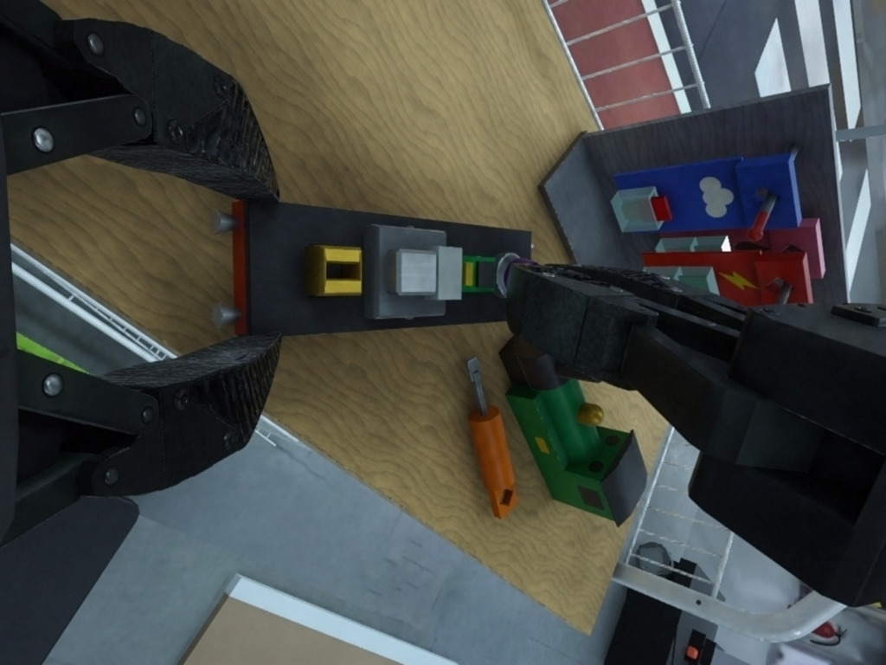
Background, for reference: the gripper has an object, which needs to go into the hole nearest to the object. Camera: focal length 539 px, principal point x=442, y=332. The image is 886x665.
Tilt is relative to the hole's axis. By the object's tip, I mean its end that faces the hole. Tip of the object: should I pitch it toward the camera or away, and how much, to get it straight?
Toward, 15°
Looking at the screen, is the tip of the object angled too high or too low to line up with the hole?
Too high
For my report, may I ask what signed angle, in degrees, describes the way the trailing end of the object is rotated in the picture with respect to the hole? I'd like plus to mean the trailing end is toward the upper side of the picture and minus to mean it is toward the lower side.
-12°
